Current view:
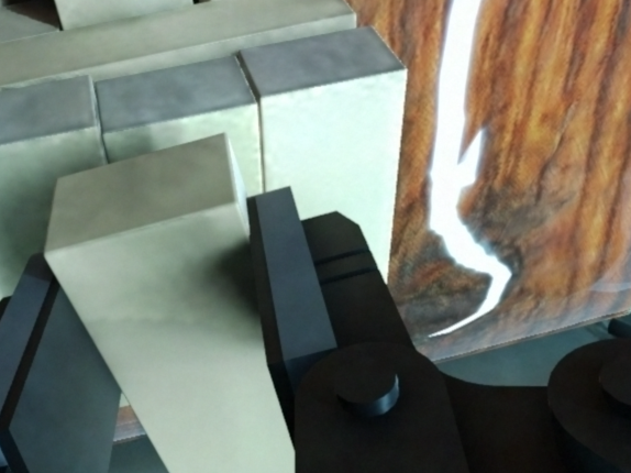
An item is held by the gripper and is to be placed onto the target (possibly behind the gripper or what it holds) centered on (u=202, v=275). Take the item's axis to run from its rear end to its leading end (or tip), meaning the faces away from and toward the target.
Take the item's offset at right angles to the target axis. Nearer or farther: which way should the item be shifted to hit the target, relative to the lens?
Farther

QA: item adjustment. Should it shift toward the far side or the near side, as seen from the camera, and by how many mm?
Far side, 4.7 mm

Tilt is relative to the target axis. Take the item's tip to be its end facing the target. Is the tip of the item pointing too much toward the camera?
No

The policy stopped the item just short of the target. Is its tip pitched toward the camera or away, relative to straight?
Its tip is pitched away from the camera.

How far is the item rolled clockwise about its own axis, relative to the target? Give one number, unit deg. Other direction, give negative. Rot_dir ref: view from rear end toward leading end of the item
-10

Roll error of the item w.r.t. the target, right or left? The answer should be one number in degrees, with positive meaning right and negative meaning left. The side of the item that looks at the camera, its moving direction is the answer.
-10

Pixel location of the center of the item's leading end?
(212, 324)

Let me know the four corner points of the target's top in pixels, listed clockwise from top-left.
(97, 133), (259, 101), (275, 374), (160, 403)

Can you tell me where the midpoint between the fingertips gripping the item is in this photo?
(181, 302)

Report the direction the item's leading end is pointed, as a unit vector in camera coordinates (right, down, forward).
[-0.08, -0.53, 0.85]

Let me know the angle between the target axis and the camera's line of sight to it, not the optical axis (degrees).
51°

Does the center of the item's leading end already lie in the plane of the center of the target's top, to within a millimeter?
no

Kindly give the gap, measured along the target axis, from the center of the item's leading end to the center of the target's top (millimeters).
14.1 mm

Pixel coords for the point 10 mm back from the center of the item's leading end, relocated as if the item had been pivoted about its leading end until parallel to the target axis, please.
(225, 378)
